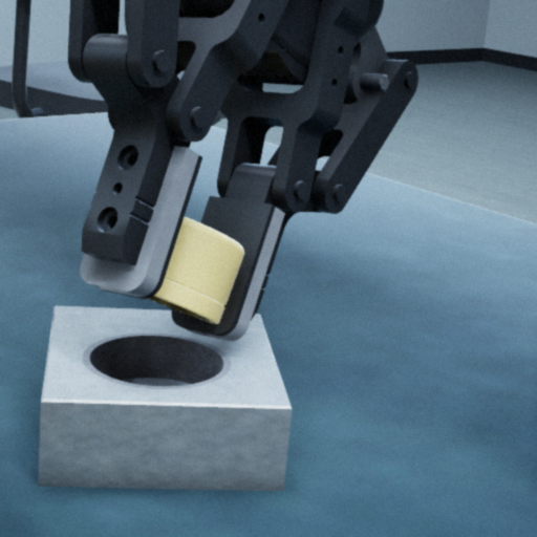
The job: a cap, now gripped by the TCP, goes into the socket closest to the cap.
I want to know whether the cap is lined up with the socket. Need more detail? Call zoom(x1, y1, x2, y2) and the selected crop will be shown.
zoom(30, 220, 250, 440)
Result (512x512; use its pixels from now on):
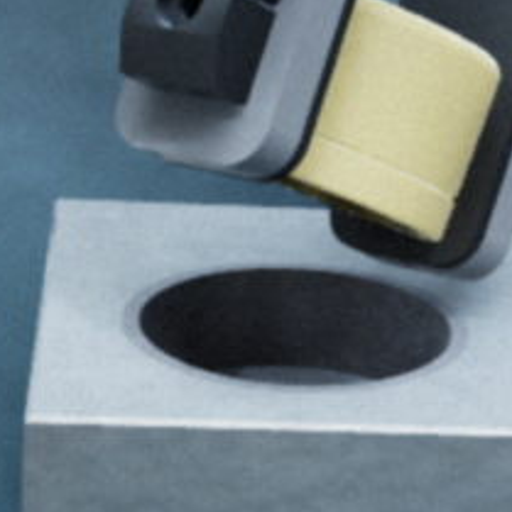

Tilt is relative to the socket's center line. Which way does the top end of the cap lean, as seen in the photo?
Right

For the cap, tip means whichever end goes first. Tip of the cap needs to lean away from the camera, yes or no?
Yes

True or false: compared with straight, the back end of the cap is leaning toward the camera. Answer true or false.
false

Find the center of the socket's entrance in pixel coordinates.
(296, 324)

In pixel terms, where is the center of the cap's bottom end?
(304, 188)

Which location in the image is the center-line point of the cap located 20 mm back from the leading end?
(372, 22)

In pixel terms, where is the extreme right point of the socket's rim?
(451, 332)

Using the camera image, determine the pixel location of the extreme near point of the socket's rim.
(292, 385)

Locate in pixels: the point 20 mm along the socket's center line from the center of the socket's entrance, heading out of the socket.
(306, 156)

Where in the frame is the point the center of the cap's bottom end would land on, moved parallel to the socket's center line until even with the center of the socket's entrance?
(296, 326)

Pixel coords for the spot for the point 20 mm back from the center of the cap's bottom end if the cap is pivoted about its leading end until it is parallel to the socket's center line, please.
(315, 15)
